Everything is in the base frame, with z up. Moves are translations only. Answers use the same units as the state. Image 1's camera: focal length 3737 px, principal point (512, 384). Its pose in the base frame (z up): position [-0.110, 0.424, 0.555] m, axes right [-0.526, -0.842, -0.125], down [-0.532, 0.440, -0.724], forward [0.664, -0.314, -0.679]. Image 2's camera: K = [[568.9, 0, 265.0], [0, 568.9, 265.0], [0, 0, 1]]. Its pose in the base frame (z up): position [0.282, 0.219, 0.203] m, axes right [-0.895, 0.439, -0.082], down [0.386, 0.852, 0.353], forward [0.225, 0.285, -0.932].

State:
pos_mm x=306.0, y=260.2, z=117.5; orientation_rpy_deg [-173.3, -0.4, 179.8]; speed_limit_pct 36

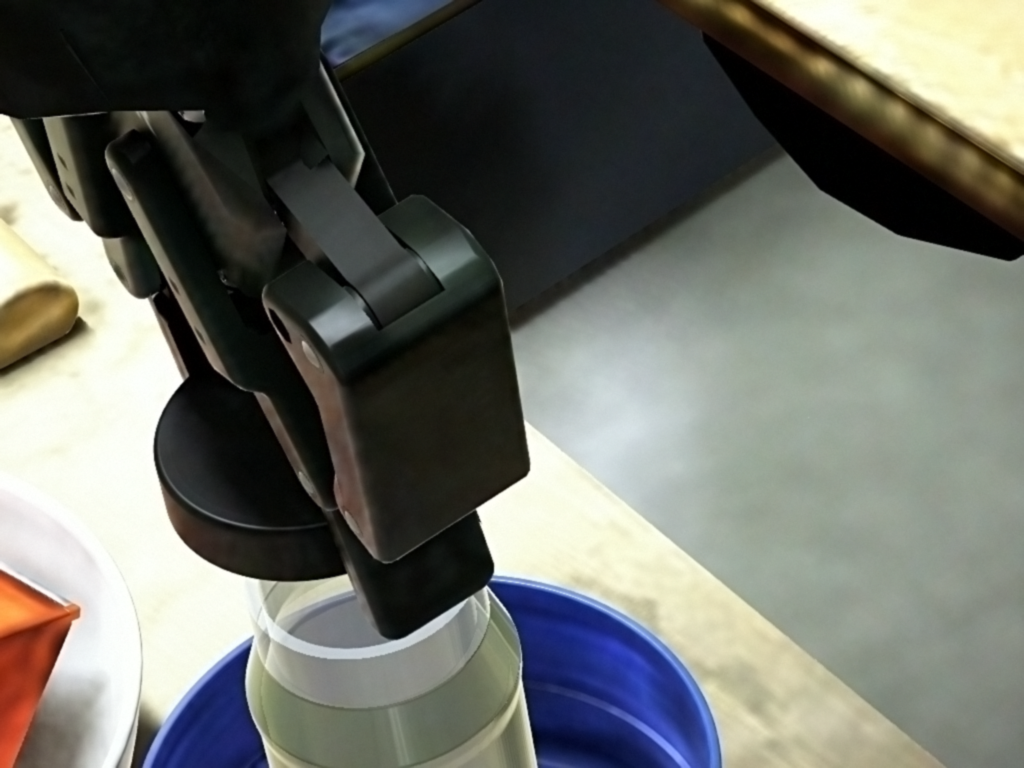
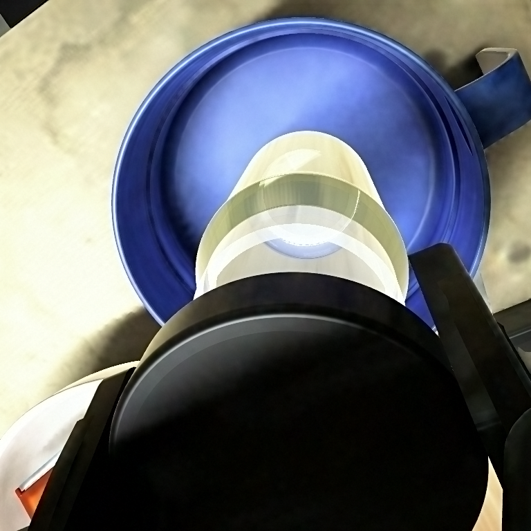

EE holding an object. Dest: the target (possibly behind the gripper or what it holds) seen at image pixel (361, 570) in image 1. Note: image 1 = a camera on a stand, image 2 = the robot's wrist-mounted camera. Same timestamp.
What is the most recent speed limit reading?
36%
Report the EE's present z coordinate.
117.5
